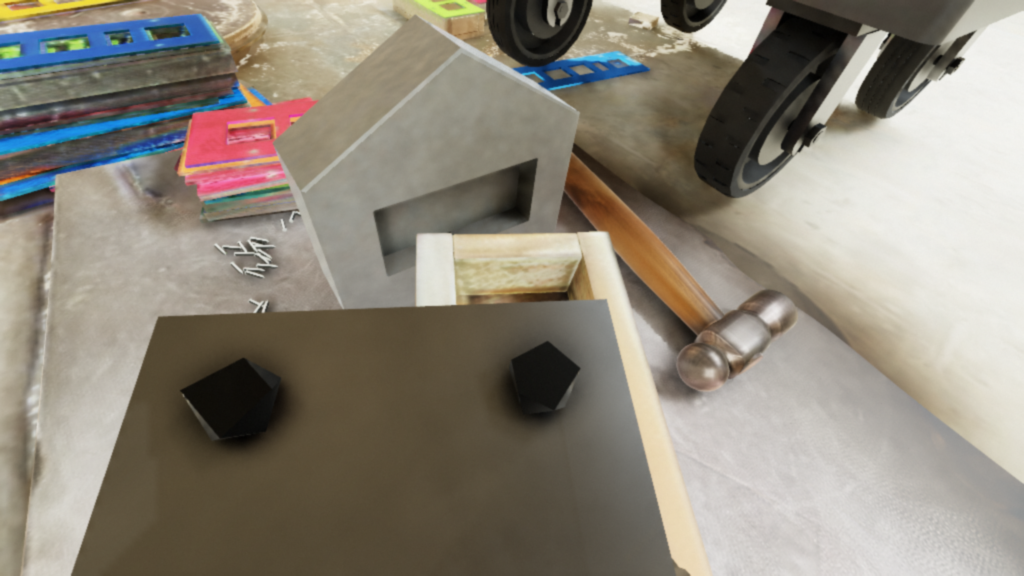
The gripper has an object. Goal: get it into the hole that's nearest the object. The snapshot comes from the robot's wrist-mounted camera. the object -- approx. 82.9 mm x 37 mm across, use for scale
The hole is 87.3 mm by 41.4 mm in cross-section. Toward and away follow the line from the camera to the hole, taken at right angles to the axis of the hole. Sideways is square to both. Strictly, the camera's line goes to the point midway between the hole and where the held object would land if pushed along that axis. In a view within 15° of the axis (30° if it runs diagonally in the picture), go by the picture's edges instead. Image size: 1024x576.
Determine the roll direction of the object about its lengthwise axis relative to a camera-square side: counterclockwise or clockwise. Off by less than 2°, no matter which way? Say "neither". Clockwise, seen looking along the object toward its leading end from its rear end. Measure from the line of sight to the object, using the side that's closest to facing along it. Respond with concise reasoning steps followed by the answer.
Across its leading end, its midline runs from (418, 259) to (596, 255)
Square to the camera, that would run from (421, 270) to (600, 244)
So it's rolled about 12° clockwise
=> clockwise

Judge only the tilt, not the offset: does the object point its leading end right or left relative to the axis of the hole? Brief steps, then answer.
Leading end at (510, 257)
20 mm back along its center line: (516, 294)
If it were straight, that would be at (536, 286)
The difference has a component of 21.2 px left
At about 2.3 px/mm, that's 21.2 / 2.3 = 9.2 mm
Its rear end leans asin(9.2 / 20) = 27° that way, so its leading end points right
=> right
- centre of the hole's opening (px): (463, 216)
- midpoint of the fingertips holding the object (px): (441, 492)
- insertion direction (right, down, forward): [-0.57, -0.66, 0.50]
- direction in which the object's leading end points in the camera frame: [-0.12, -0.85, 0.52]
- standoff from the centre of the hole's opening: 36.4 mm
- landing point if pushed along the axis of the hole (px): (470, 212)
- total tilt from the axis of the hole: 28°
